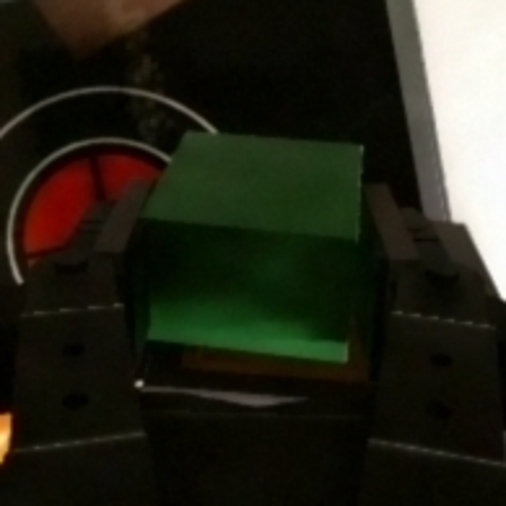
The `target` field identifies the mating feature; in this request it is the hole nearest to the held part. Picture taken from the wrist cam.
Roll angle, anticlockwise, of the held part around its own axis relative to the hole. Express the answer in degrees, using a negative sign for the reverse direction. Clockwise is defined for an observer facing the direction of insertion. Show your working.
Across its leading end, its midline runs from x=167, y=281 to x=349, y=300
Matched to the hole, that would run from x=165, y=287 to x=349, y=294
So it's rolled about 7° clockwise
=> -7
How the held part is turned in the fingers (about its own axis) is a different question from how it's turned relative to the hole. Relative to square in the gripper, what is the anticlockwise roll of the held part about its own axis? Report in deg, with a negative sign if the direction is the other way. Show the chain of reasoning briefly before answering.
Across its leading end, its midline runs from x=167, y=281 to x=349, y=300
Square in the fingers, that would run from x=165, y=288 to x=349, y=293
So it's rolled about 8° clockwise
=> -8
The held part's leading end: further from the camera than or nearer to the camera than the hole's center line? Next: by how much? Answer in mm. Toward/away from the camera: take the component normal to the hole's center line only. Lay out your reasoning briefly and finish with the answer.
Leading end at x=257, y=290, hole at x=300, y=304
Gap along the axis ≈ 4.9 mm
Pushed straight in, it lands at x=255, y=311
Its miss has a component of 11.7 px nearer to the camera
Scale that way ≈ 2.76 px/mm
Offset = 11.7 / 2.76 = 4.2 mm
=> 4.2 mm nearer
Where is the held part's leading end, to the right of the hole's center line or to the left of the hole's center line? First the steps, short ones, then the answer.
Leading end at x=257, y=290, hole at x=300, y=304
Gap along the axis ≈ 4.9 mm
Pushed straight in, it lands at x=255, y=311
Its miss has a component of 44.0 px to the left
Scale that way ≈ 4.82 px/mm
Offset = 44.0 / 4.82 = 9.1 mm
=> Left
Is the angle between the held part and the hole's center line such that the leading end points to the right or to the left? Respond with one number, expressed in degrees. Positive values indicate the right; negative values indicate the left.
3
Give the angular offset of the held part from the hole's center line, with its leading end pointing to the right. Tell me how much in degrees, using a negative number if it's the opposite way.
3
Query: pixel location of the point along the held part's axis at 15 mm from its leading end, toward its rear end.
x=259, y=227
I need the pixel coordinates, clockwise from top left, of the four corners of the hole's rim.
x=211, y=247, x=382, y=261, x=412, y=376, x=196, y=359
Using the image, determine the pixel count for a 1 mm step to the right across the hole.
4.8
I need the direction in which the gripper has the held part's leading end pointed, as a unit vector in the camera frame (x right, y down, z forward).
[-0.02, 0.91, 0.42]
